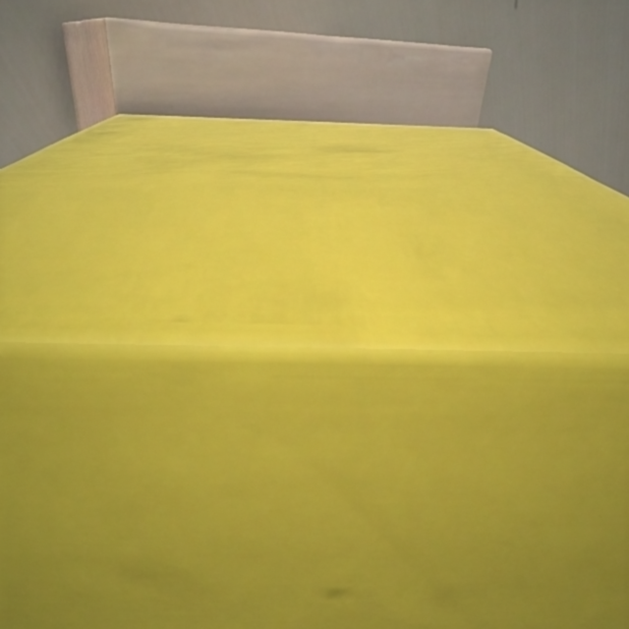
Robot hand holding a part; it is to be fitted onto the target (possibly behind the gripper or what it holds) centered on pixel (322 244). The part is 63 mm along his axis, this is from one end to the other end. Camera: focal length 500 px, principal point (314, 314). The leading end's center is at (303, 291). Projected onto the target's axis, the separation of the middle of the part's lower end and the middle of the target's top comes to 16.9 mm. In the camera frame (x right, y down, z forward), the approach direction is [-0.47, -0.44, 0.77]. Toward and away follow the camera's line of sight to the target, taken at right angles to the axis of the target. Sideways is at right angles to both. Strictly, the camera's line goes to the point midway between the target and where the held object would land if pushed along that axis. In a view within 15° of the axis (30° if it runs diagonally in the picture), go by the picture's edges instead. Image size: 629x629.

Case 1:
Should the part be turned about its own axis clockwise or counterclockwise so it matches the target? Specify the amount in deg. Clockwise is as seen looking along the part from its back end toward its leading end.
1° clockwise
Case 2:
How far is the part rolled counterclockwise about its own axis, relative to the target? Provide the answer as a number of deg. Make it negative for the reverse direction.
+1
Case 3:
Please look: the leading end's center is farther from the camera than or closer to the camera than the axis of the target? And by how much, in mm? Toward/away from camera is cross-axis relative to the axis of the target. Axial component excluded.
9 mm closer
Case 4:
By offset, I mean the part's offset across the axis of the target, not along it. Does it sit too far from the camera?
No.
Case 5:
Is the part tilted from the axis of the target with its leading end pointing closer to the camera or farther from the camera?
farther
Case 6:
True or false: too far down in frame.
True
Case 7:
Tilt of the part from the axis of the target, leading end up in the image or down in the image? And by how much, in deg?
18° up
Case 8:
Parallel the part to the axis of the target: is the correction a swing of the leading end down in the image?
yes
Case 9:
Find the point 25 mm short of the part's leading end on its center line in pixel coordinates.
(304, 372)
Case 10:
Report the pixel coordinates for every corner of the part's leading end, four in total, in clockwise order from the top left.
(114, 112), (496, 127), (435, 417), (158, 414)
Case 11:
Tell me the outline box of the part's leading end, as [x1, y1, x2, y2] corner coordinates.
[114, 112, 496, 417]
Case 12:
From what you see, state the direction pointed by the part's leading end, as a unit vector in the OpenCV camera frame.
[-0.03, -0.49, 0.87]
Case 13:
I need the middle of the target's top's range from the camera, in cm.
11.1 cm
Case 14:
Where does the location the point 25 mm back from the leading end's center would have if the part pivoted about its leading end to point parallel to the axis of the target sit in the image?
(380, 361)
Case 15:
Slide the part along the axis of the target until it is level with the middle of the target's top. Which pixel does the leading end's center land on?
(266, 259)
